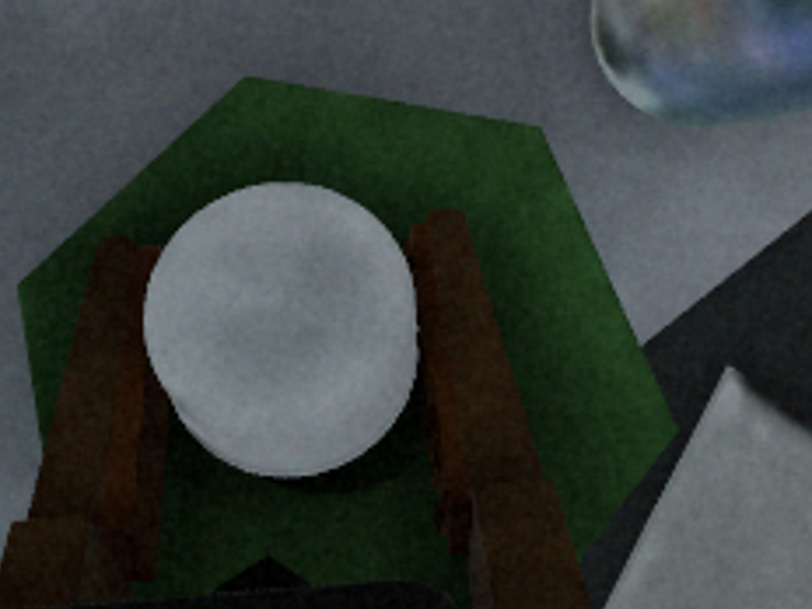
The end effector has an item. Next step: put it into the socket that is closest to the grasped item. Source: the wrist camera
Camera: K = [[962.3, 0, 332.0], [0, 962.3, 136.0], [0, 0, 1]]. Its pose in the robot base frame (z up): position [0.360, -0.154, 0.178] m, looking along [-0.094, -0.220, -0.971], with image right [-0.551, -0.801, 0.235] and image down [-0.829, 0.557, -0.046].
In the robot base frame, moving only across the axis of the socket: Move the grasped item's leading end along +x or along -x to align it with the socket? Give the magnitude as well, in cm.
-x, 0.13 cm
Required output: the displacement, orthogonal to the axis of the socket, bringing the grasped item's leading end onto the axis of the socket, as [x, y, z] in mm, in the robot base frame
[-1.3, -3.8, 0.7]
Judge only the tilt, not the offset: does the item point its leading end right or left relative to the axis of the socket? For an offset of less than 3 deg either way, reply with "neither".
neither
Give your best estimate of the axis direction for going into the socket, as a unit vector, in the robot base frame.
[-0.49, 0.00, -0.87]
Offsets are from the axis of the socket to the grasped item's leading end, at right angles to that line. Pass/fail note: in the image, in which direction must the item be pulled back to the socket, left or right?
Right
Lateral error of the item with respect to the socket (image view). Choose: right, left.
Left
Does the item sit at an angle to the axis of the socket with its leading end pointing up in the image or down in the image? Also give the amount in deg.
down, 3 deg
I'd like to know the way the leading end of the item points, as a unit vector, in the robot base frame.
[-0.52, 0.04, -0.85]
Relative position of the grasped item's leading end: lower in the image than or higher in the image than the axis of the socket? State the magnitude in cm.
lower, 0.11 cm
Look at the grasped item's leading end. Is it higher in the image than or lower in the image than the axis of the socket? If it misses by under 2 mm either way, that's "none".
none
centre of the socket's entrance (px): (328, 352)
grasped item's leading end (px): (291, 346)
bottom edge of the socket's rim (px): (328, 494)
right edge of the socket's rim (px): (463, 350)
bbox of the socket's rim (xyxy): [196, 227, 463, 494]
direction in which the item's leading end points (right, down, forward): [0.06, 0.50, 0.87]
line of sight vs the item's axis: 18 deg
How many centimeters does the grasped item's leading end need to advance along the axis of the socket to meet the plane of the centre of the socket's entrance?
Hard to tell from nearly end-on: probably 0.30 to 1.70 cm. A side view would help.
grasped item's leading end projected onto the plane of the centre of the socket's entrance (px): (297, 361)
